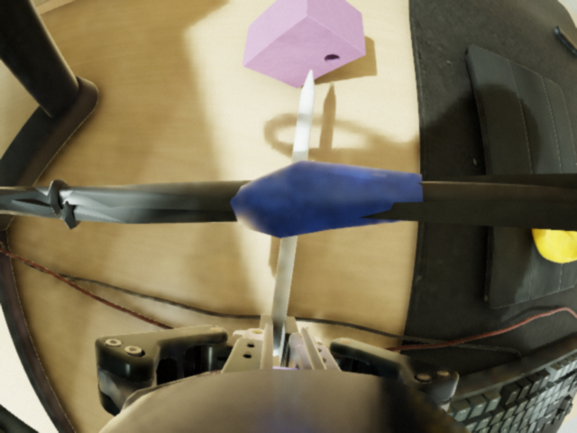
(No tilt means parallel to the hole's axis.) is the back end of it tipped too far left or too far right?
left

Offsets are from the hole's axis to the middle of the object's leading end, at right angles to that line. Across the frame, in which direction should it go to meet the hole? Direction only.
right

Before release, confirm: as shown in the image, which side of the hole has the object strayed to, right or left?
Left

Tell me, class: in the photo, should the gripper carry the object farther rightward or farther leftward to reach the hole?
It should carry it farther rightward.
